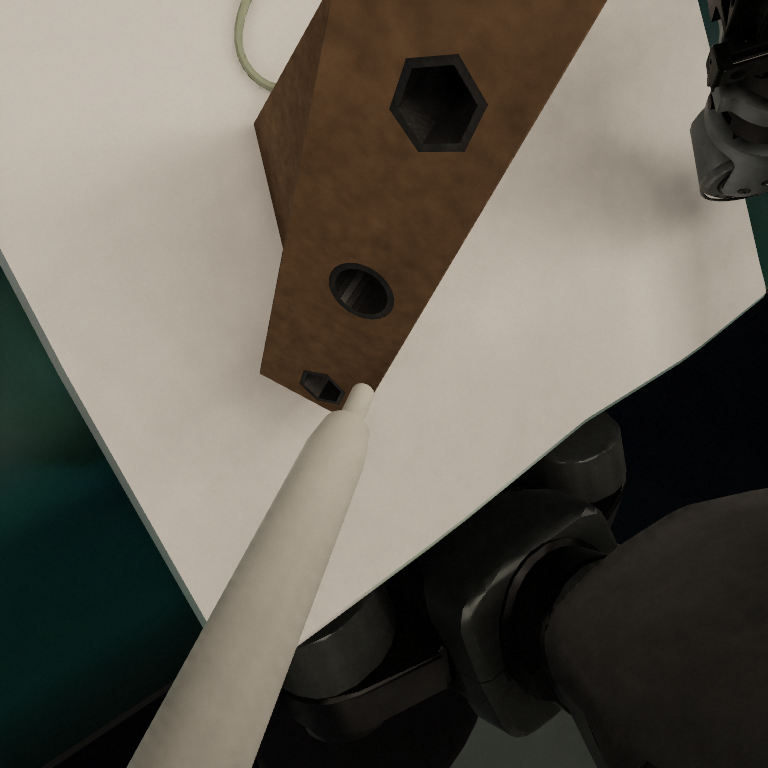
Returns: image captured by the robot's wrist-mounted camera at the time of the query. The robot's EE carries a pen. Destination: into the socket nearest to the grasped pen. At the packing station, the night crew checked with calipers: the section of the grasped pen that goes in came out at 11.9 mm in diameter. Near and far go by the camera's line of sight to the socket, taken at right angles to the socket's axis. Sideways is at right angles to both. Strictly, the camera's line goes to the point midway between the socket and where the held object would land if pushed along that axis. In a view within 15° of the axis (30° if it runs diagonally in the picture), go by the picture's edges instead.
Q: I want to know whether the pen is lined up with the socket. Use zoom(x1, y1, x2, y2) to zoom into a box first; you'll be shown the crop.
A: zoom(150, 150, 550, 550)
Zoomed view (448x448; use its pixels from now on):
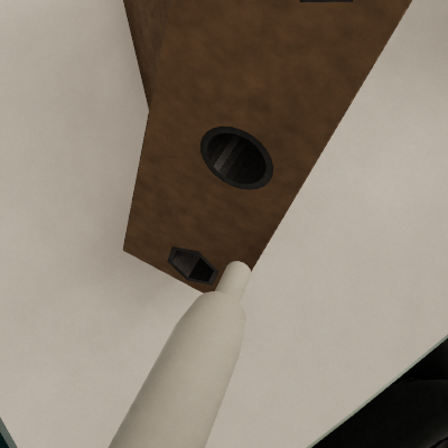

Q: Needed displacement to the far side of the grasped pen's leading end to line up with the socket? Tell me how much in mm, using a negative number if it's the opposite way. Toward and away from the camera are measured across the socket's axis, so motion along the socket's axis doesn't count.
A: -1.0

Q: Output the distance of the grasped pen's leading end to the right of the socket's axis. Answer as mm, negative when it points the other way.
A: +12.3

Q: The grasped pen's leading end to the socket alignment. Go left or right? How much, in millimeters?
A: 12.3 mm left

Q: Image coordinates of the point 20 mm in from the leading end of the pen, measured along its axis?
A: (209,335)

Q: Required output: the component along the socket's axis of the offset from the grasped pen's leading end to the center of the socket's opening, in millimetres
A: 25.0

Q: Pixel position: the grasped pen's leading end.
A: (238,272)

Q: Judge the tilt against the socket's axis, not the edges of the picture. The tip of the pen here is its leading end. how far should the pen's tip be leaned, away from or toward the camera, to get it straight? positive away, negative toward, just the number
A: -21°

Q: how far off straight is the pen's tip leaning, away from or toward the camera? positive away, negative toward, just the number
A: +21°

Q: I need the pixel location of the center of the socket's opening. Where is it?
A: (236,159)

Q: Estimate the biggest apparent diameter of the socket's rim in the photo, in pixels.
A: 65

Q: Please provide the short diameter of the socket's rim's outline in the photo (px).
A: 44

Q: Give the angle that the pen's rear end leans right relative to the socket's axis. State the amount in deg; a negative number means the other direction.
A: 0

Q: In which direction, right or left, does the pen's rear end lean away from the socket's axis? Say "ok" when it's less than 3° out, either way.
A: ok

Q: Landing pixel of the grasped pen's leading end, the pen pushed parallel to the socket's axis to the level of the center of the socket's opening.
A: (282,190)

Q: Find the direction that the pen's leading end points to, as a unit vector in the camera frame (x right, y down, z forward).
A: [0.22, -0.53, 0.82]
